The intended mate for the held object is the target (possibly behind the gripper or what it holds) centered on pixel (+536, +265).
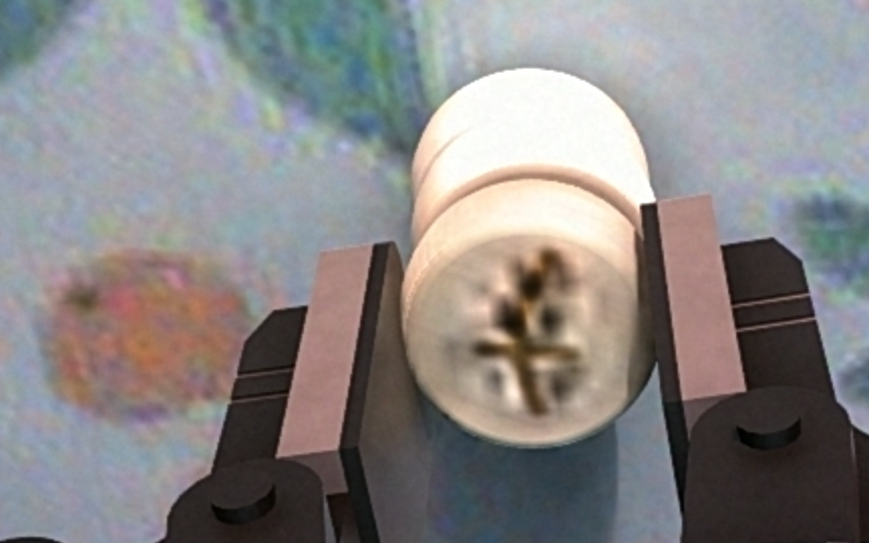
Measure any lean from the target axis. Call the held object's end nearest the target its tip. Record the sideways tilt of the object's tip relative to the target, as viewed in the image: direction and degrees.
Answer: Right, 2°

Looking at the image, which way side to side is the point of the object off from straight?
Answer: Right

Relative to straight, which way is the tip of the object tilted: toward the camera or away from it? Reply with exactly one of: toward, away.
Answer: away
